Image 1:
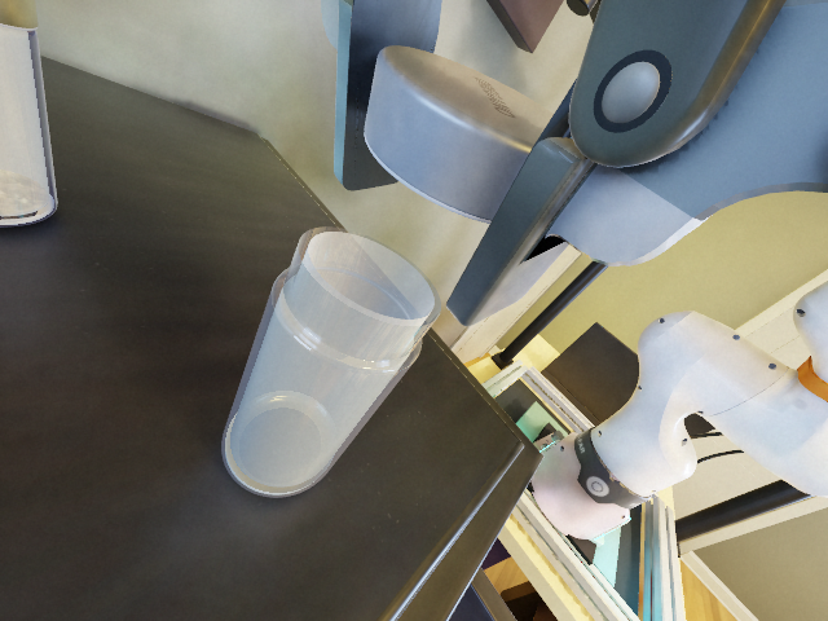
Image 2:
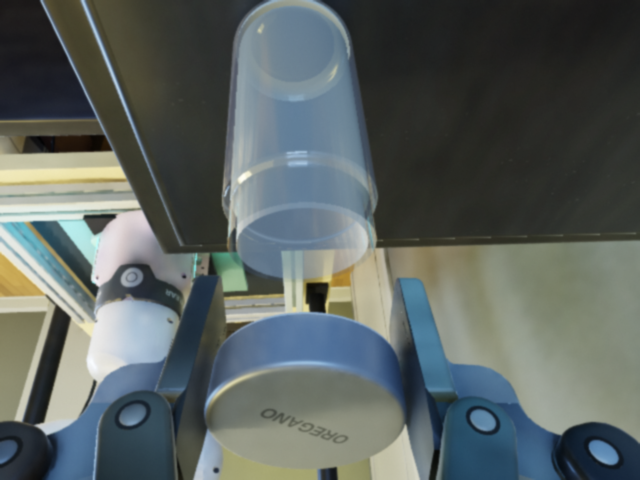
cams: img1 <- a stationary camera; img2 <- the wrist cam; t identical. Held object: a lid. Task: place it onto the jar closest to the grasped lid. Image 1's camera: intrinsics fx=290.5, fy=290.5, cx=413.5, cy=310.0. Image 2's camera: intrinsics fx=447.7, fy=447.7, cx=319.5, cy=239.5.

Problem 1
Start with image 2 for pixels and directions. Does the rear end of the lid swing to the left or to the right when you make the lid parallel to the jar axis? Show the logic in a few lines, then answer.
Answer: Leading end at (306, 372)
10 mm back along its center line: (306, 410)
If it were straight, that would be at (308, 415)
The difference has a component of 2.3 px to the left
At about 4.36 px/mm, that's 2.3 / 4.36 = 0.5 mm
Its rear end leans asin(0.5 / 10) = 3° that way, so its leading end points to the right
Final answer: right
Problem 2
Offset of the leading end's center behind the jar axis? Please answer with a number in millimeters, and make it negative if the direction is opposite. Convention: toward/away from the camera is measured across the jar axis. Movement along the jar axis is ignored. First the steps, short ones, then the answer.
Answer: Image 2: leading end at (306, 372), jar at (300, 211)
Image 1: leading end at (461, 165), jar at (358, 305)
Let g be the gap along the axis, d the offset away from image 2's camera, and s the offset to the right in image 2
s ≈ -0.2 mm
In image 2 it looks 39.2 mm out along the axis: 0.8 g + 0.6 d = 39.2
In image 1 it looks 4.9 mm across the axis (right is positive): 0.61 d - 0.79 s = 4.9
Solving: g = 43.2 mm, d = 7.8 mm
Final answer: 7.8
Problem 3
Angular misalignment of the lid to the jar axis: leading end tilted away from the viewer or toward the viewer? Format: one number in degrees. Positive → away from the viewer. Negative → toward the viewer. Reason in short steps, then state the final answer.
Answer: If it were straight, the lid would be seen about 73° from end-on
It's seen about 56° from end-on
Its rear end leans 73 - 56 = 17° toward the viewer, so its leading end points away from the viewer
Final answer: 17
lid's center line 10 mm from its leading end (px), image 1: (482, 117)
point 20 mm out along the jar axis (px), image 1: (391, 246)
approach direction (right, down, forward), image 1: [-0.50, 0.72, 0.49]
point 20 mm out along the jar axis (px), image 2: (303, 273)
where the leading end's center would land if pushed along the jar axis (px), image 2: (300, 227)
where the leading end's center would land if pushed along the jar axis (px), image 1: (378, 303)
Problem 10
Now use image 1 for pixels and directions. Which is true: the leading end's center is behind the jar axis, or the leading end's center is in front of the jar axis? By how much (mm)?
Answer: 6.3 mm behind
